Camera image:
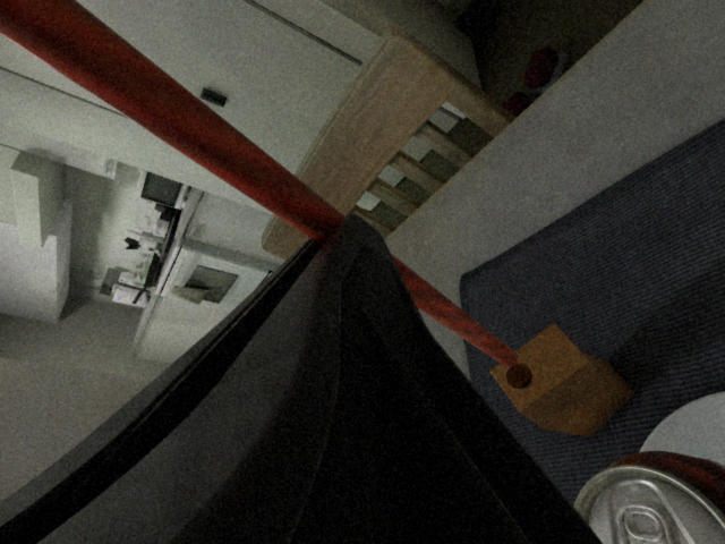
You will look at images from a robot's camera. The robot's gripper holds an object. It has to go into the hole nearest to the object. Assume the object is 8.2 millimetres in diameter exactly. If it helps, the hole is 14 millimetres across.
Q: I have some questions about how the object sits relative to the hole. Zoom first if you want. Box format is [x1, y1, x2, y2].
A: [470, 310, 590, 430]
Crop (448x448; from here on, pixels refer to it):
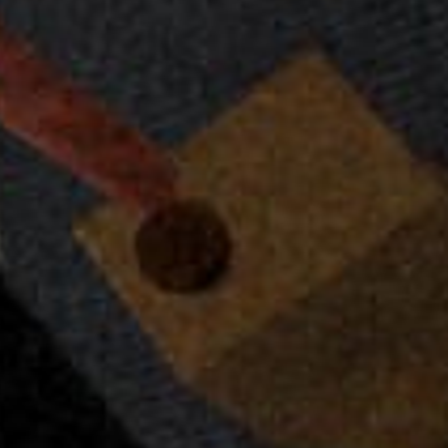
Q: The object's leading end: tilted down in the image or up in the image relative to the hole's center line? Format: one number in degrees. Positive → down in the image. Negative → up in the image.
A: -6
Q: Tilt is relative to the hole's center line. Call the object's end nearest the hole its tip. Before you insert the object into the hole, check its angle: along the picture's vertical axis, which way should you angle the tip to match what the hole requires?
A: Down
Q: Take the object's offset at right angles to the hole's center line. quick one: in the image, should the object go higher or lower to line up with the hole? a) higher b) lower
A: a
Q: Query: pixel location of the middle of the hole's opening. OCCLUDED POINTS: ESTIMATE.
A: (182,247)
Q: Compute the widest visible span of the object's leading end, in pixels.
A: 65
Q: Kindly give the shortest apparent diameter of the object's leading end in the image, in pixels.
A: 64
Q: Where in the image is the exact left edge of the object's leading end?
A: (113,186)
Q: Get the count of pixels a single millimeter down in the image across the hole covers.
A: 6.8
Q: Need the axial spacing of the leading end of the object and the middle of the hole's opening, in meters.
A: 0.0372
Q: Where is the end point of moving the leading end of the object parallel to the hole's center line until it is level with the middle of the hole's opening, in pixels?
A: (222,254)
